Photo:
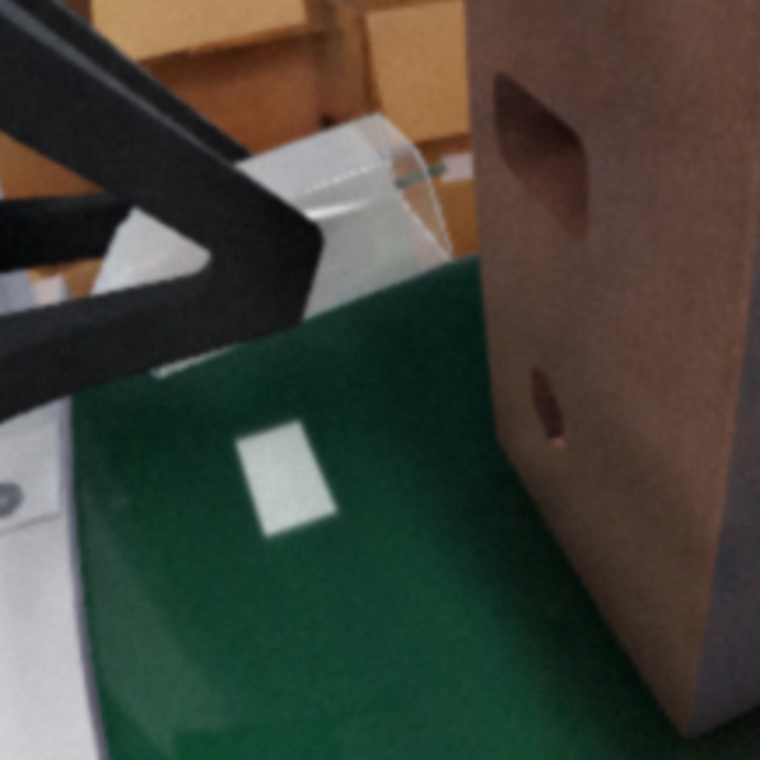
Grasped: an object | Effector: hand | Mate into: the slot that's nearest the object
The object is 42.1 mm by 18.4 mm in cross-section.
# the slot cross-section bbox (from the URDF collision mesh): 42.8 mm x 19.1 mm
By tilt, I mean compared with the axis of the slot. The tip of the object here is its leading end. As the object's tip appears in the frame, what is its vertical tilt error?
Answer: Tip tilted up
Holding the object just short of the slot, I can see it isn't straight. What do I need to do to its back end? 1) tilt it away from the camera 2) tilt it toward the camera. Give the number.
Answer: 2
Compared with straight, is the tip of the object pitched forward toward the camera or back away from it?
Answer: The tip is pitched forward toward the camera.
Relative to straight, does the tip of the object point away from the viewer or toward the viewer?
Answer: toward
